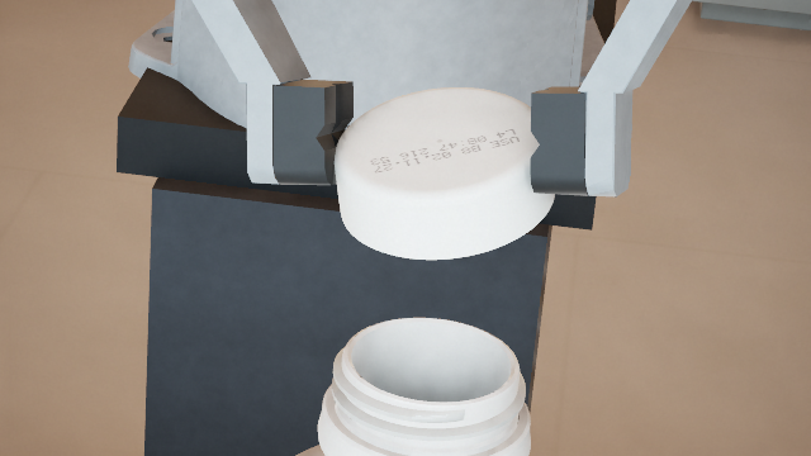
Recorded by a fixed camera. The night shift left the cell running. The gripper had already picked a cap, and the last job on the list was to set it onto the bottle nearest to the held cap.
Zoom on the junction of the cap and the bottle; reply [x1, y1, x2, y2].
[280, 56, 680, 456]
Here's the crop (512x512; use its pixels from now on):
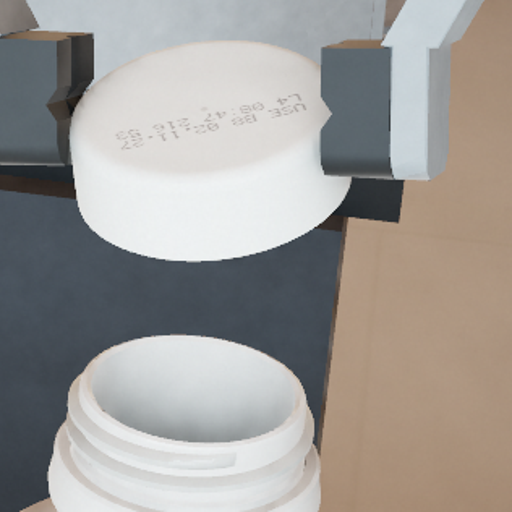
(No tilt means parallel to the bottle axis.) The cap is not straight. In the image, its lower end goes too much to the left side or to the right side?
right
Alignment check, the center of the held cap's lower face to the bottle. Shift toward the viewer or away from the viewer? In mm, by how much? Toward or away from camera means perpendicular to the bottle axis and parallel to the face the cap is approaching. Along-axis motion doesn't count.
0.2 mm away
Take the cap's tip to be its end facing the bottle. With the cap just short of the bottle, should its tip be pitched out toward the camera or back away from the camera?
Out toward the camera
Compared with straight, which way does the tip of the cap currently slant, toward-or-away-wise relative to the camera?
Away from the camera
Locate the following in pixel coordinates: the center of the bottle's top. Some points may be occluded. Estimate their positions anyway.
x=193, y=387
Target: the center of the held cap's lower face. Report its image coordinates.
x=214, y=184
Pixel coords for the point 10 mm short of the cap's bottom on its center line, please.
x=206, y=124
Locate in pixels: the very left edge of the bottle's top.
x=79, y=376
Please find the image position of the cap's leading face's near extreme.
x=210, y=263
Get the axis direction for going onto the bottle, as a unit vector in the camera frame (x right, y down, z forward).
[-0.08, 0.89, 0.44]
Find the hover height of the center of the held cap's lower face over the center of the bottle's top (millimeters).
33.0
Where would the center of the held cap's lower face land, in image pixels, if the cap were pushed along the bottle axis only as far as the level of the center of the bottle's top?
x=195, y=388
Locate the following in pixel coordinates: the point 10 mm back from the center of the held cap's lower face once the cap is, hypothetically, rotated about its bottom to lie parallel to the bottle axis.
x=220, y=119
